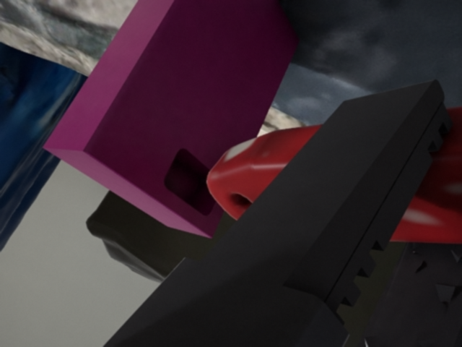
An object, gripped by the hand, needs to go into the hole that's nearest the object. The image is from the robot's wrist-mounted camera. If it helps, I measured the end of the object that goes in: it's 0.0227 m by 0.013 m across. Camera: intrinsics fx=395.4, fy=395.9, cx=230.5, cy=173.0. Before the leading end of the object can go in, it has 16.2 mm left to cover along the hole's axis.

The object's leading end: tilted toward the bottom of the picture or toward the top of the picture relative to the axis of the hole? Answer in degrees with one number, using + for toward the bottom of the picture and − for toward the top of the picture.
+6

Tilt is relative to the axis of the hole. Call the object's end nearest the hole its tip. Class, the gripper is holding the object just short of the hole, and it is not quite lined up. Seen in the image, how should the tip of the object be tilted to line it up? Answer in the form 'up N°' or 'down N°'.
up 6°

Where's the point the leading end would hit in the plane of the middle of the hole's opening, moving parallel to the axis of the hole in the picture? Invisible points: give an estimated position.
(190, 183)

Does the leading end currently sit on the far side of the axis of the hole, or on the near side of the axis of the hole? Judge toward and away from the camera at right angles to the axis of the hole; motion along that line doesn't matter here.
near side

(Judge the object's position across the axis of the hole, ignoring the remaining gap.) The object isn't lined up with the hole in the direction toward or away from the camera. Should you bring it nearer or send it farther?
Farther

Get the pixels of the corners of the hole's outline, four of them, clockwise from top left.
(181, 144), (224, 182), (208, 218), (161, 184)

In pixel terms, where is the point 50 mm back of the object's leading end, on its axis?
(386, 180)

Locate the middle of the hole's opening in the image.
(195, 183)

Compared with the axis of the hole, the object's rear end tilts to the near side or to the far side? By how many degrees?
near side, 12°

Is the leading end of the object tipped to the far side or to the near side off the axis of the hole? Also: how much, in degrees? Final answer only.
far side, 12°

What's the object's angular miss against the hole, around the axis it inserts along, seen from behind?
15 degrees clockwise

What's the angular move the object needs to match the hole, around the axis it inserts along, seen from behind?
15 degrees counterclockwise

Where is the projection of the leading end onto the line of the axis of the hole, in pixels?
(233, 188)

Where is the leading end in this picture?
(228, 188)
